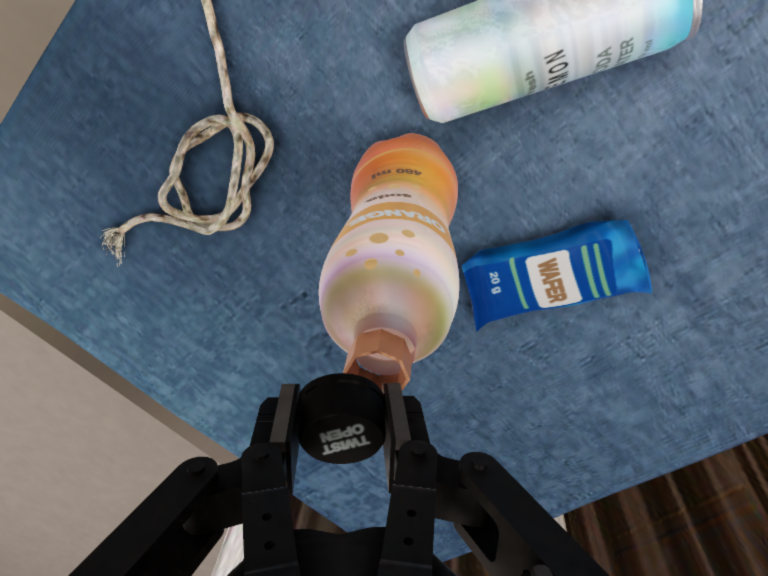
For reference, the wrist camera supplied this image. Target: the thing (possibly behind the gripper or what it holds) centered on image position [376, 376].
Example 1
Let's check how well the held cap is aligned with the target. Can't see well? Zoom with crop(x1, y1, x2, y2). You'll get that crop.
crop(240, 260, 430, 450)
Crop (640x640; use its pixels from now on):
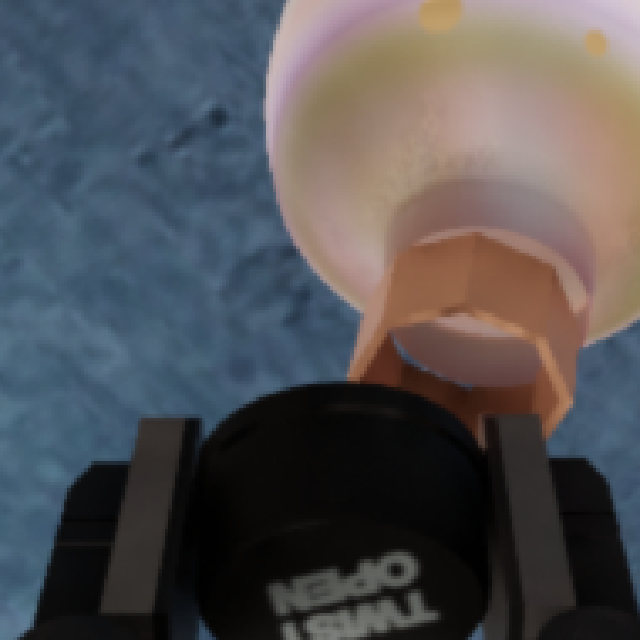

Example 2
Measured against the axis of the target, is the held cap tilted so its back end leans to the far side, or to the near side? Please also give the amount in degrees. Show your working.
If it were straight, the held cap would be seen about 46° from end-on
It's seen about 51° from end-on
Its back end leans 51 - 46 = 5° to the far side, so its leading end points to the near side
So: far side, 5 degrees

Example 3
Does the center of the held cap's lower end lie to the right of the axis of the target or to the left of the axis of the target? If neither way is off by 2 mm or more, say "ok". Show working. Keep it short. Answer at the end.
Leading end at (341,479), target at (459,391)
Gap along the axis ≈ 19.1 mm
Pushed straight on, it lands at (368,365)
Its miss has a component of 94.5 px left
Scale that way ≈ 8.26 px/mm
Offset = 94.5 / 8.26 = 11.4 mm
So: left

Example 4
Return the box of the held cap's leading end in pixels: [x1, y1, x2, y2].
[193, 381, 486, 568]

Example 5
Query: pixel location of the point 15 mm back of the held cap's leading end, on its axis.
(341,592)

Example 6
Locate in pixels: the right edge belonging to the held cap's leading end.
(485,488)

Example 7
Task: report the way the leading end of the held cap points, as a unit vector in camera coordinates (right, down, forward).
[-0.06, -0.63, 0.77]

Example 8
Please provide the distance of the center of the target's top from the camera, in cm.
22.7 cm

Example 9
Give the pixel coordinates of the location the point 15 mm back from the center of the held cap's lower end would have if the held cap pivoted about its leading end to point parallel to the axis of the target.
(316,582)

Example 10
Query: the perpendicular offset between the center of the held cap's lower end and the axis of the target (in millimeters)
11.5 mm
